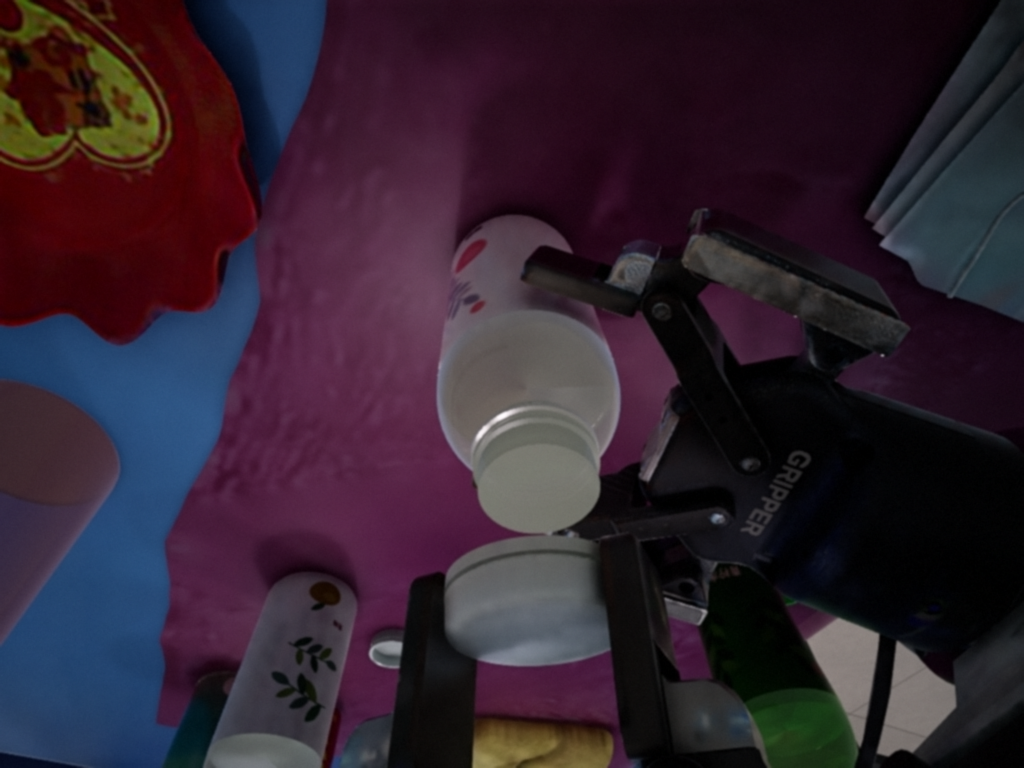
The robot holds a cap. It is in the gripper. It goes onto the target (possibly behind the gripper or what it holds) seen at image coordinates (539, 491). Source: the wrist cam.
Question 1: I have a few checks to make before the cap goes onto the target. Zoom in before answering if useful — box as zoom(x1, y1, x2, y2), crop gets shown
zoom(340, 340, 720, 720)
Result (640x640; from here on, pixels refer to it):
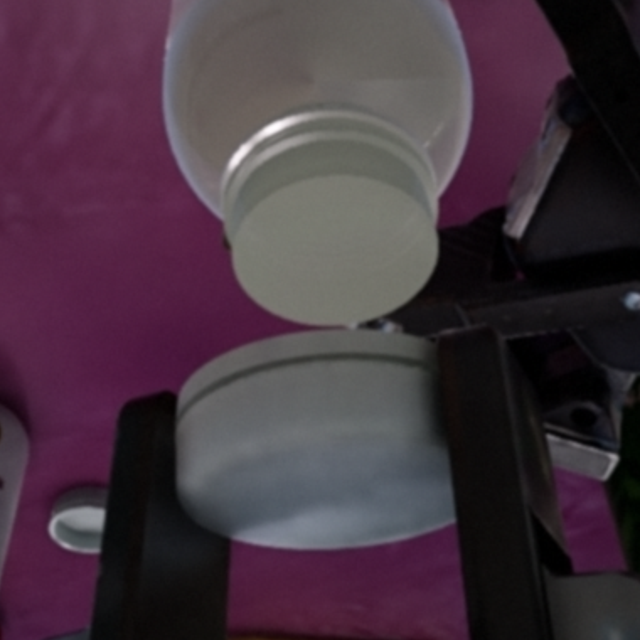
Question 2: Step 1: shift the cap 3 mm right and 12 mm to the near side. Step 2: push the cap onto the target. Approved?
No. That move goes the wrong way. Tilt the cap's tail end 13° to the near side, pivoting on its leading end. Move the cap 3 mm right and 12 mm to the far side. Then guide it straight on.
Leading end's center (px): (330, 404)
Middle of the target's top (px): (335, 255)
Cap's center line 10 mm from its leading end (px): (335, 482)
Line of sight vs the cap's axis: 66°
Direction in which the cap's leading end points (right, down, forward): [-0.04, -0.73, 0.69]
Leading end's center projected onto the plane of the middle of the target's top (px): (314, 203)
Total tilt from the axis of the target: 13°
